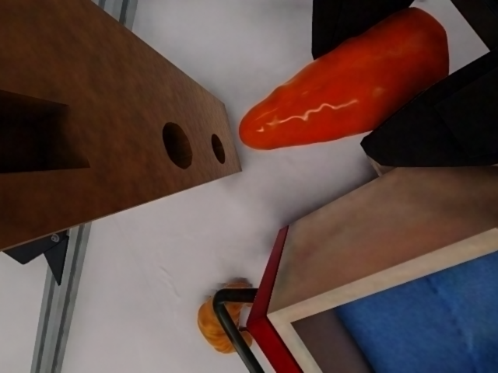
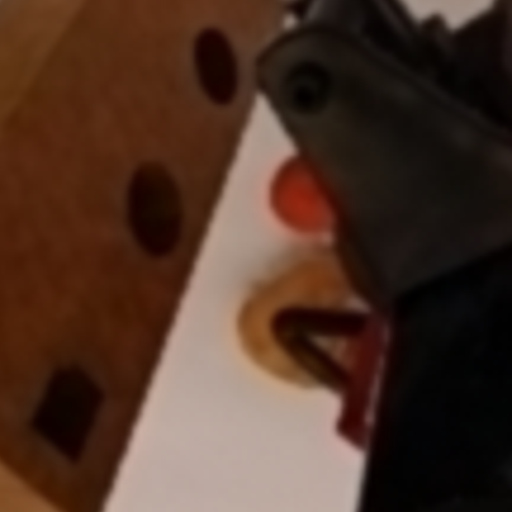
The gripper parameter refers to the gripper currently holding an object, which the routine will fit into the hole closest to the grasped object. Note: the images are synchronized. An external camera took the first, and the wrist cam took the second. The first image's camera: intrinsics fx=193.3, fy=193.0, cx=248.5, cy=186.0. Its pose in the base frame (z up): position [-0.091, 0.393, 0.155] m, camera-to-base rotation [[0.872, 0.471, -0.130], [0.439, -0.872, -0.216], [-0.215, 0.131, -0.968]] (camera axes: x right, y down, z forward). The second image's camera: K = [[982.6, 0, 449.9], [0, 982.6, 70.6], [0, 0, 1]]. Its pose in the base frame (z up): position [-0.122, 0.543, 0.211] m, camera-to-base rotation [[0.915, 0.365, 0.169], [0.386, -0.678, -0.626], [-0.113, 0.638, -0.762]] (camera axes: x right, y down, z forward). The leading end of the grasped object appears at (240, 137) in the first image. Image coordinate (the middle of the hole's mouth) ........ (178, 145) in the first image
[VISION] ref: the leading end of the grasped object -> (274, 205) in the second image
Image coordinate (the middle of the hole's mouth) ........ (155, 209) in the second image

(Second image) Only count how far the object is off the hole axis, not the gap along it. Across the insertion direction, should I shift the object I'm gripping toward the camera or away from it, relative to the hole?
I should shift it toward the camera.
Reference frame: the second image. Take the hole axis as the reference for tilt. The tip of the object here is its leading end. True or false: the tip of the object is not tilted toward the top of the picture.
True
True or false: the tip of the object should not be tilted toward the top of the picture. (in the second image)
False
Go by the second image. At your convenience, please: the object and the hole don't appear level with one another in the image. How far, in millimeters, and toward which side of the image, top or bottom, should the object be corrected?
Toward the top, 3.0 mm
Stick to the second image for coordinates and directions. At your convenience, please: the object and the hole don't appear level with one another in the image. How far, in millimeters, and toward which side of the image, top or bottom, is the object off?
Toward the bottom, 3.0 mm
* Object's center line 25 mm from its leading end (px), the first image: (306, 110)
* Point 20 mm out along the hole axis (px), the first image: (225, 130)
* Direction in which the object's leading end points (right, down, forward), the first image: [-0.93, 0.35, 0.14]
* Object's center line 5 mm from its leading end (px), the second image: (296, 198)
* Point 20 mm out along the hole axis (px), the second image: (243, 194)
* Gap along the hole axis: 24.7 mm
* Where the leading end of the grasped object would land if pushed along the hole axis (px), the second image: (165, 222)
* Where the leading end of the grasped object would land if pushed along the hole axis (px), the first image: (181, 155)
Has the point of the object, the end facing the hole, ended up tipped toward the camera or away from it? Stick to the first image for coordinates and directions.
Toward the camera
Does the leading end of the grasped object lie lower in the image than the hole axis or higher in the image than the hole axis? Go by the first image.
Lower
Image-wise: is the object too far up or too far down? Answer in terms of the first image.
Too far down
